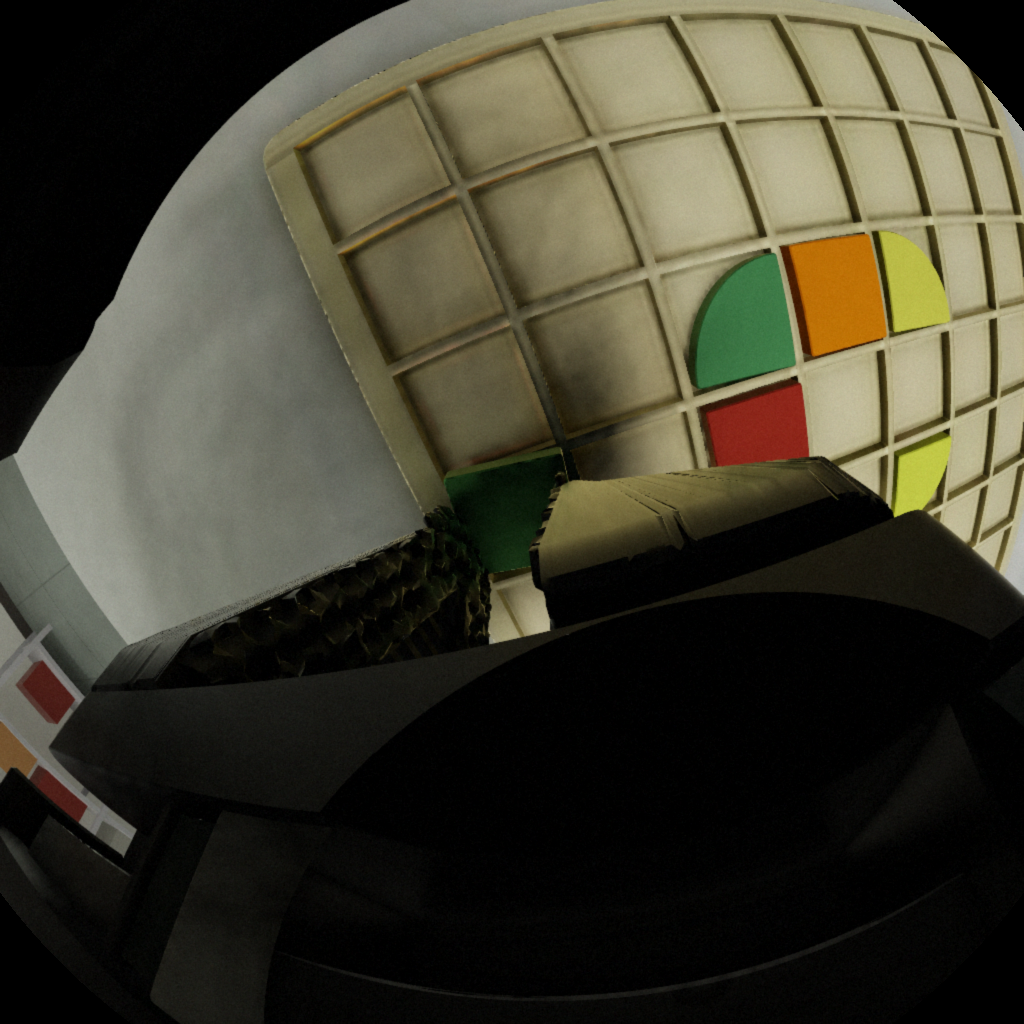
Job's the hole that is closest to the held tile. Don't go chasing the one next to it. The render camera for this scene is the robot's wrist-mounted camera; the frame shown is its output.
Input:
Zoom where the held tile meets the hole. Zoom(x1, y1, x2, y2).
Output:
zoom(340, 360, 630, 650)
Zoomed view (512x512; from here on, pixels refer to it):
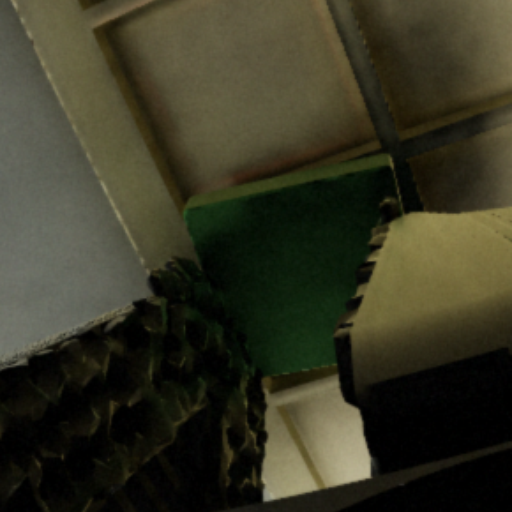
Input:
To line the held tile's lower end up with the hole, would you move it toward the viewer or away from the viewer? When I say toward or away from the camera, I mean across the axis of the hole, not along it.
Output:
Away
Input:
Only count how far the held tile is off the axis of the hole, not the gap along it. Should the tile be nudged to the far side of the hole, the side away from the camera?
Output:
Yes
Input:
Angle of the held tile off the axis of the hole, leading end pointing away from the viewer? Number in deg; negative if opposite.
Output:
0
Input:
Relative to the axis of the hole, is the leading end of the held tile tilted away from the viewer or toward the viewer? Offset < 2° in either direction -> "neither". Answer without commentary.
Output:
neither
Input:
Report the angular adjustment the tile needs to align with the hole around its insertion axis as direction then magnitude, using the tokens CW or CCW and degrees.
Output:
CCW 7
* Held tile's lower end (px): [312, 265]
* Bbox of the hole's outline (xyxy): [187, 164, 451, 395]
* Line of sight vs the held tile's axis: 28°
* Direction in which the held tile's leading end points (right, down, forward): [0.05, -0.46, 0.88]
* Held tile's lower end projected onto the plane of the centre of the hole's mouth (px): [312, 260]
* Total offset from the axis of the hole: 0.5 cm
